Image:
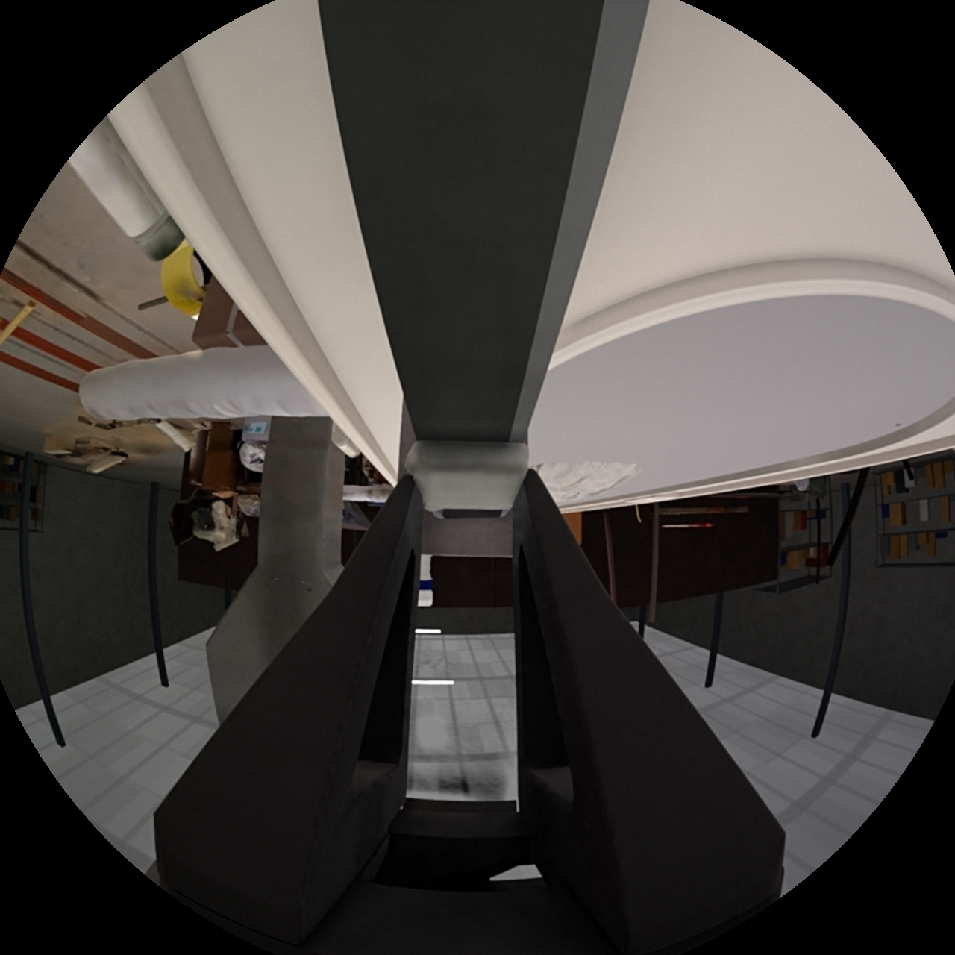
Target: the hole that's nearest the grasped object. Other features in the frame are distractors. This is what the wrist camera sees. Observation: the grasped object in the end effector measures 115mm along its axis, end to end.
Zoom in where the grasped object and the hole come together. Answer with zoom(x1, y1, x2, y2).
zoom(270, 270, 720, 720)
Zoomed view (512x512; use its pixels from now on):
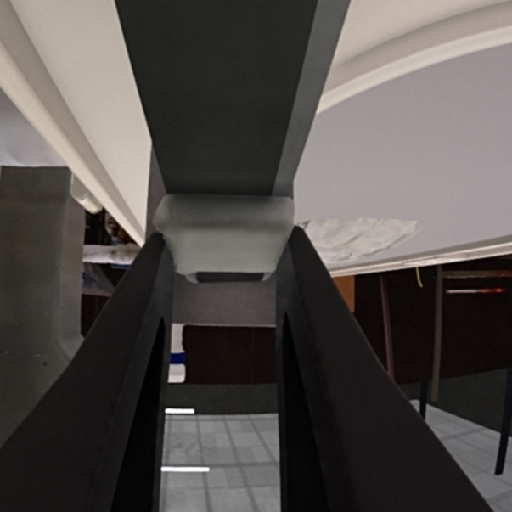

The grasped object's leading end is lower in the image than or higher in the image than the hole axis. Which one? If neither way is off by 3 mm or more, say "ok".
ok

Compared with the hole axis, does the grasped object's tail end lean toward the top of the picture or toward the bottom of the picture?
Up

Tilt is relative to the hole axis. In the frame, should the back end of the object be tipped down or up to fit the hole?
down

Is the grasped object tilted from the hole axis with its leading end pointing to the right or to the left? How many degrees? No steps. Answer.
Left, 1°
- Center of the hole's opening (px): (228, 267)
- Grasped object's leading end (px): (226, 262)
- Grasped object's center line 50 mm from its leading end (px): (229, 123)
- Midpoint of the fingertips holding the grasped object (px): (224, 247)
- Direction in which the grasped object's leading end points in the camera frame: [-0.03, 0.34, 0.94]

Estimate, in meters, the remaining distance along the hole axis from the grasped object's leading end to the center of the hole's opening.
Unclear when looking along the axis: roughly 0.013 to 0.026 m. A side view would help.
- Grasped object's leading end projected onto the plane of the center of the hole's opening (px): (228, 268)
